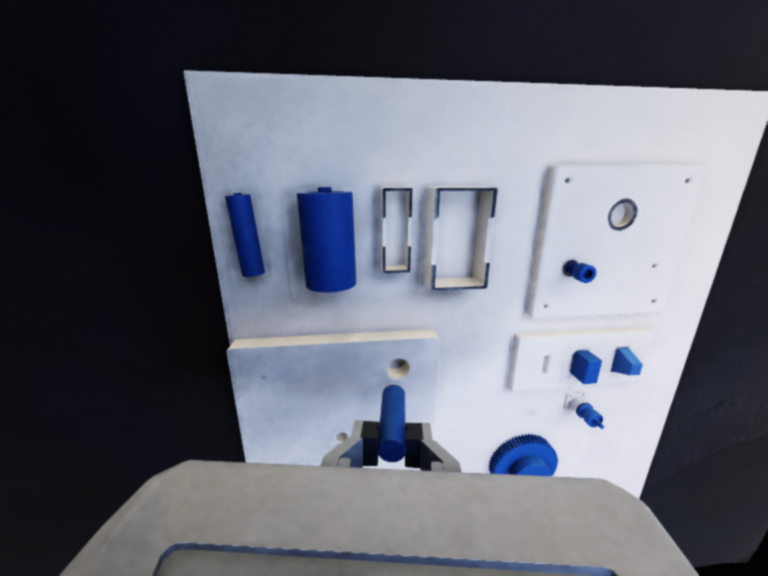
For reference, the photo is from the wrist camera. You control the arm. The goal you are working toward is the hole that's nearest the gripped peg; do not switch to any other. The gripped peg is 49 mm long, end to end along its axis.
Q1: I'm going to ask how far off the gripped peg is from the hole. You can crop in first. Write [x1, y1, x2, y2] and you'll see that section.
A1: [320, 320, 470, 470]
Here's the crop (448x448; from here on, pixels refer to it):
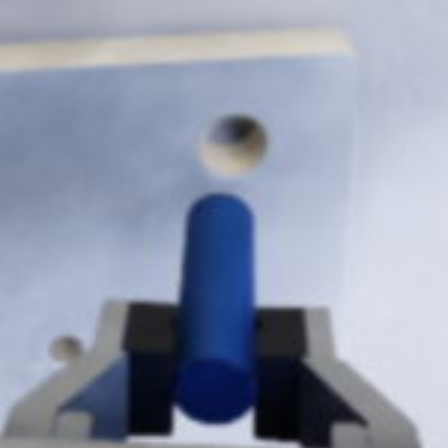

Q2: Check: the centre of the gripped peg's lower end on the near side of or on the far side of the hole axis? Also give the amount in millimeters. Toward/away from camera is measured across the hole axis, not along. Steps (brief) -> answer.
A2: Leading end at (220, 221), hole at (233, 145)
Gap along the axis ≈ 21.6 mm
Pushed straight in, it lands at (207, 167)
Its miss has a component of 14.0 px to the far side
Scale that way ≈ 3.42 px/mm
Offset = 14.0 / 3.42 = 4.1 mm
Answer: 4.1 mm to the far side

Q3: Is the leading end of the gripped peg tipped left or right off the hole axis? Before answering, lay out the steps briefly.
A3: Leading end at (220, 221)
30 mm back along its center line: (216, 316)
If it were straight, that would be at (242, 314)
The difference has a component of 25.2 px left
At about 5.01 px/mm, that's 25.2 / 5.01 = 5.0 mm
Its tail end leans asin(5.0 / 30) = 10° that way, so its leading end points right
Answer: right
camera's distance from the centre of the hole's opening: 24.8 cm
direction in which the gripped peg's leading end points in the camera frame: [0.05, -0.33, 0.94]
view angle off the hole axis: 34 degrees
